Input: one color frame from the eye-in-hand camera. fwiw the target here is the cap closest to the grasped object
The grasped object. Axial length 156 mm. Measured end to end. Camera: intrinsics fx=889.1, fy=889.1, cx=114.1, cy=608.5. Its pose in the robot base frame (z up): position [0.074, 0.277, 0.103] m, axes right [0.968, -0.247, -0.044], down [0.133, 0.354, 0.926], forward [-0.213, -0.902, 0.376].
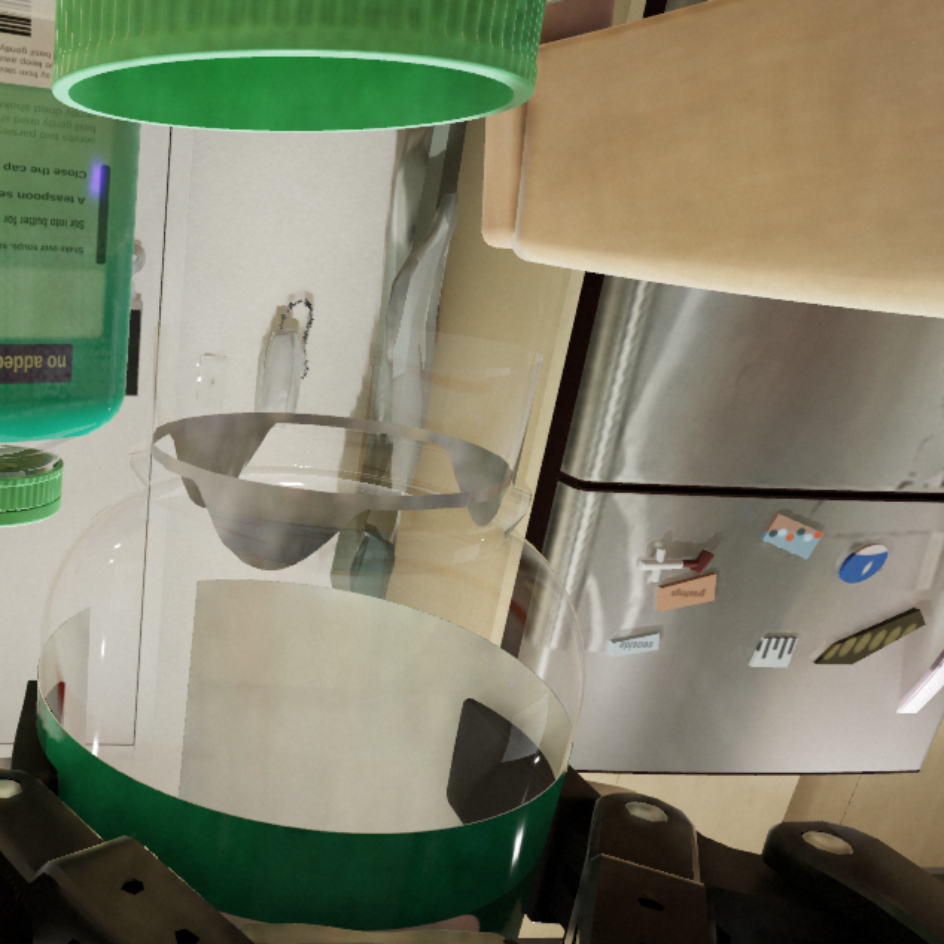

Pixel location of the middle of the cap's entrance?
(282, 97)

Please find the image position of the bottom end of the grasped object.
(339, 339)

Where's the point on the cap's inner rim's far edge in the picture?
(287, 126)

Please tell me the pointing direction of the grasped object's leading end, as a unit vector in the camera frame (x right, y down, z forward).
[0.04, -0.92, -0.40]

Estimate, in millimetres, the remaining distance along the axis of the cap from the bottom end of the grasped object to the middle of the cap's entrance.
28.9 mm

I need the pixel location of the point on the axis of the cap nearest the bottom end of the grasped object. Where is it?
(259, 331)

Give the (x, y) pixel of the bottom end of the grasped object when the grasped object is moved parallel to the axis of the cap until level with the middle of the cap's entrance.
(372, 93)

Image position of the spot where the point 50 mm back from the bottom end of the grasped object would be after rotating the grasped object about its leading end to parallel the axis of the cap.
(295, 673)

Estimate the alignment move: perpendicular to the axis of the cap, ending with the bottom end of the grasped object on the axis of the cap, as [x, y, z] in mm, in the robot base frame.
[-11.2, -3.8, 0.0]

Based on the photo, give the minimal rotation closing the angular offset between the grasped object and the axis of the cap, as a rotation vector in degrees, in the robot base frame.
[-1, 0, 0]

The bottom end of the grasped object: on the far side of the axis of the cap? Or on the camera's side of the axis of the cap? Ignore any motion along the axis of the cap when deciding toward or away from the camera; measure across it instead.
camera's side

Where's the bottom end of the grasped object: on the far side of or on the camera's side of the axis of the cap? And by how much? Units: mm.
camera's side, 4.3 mm

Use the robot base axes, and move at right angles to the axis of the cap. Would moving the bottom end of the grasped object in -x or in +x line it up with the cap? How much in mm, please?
-x, 11.2 mm

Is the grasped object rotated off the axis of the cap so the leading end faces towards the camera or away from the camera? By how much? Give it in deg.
towards, 1°

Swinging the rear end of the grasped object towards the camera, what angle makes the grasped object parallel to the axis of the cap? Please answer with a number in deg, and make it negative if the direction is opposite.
1

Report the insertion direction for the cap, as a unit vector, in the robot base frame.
[0.00, 0.00, -1.00]

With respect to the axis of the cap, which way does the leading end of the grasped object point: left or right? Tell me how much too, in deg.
0°
